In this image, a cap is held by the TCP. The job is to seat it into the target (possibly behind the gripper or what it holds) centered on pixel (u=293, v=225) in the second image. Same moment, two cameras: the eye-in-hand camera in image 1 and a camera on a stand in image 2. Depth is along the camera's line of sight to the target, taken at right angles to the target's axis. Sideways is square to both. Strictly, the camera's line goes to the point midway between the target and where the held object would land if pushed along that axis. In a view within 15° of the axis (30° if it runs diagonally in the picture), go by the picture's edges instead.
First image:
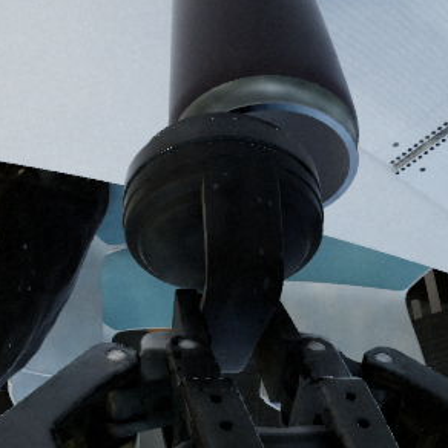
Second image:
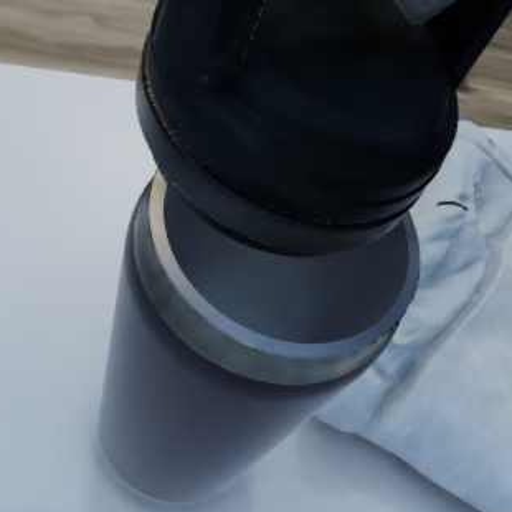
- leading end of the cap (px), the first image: (221, 178)
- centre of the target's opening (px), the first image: (268, 171)
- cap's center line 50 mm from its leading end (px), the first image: (225, 281)
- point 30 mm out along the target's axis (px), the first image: (275, 228)
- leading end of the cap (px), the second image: (275, 147)
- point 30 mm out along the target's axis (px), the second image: (334, 155)
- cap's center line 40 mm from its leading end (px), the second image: (337, 26)
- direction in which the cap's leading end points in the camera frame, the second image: [-0.37, 0.42, 0.83]
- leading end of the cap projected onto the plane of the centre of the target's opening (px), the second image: (268, 163)
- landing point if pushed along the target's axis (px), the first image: (220, 165)
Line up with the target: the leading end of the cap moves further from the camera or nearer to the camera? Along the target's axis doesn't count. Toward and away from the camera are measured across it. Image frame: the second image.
nearer
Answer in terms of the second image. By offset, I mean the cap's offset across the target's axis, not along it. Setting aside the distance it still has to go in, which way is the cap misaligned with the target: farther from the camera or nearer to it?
Farther
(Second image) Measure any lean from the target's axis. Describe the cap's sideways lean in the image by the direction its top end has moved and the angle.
Right, 2°
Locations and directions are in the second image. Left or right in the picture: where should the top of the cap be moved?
Left
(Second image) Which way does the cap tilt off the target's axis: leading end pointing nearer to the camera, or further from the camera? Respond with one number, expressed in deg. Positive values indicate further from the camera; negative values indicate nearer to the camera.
-3
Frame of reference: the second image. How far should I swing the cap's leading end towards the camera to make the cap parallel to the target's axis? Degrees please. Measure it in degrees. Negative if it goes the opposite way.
-3
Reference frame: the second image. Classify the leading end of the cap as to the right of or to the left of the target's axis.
left
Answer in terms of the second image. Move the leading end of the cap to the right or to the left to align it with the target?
right
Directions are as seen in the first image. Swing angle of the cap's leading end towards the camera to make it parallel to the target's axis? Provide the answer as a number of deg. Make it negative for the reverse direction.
4
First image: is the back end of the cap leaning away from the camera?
no
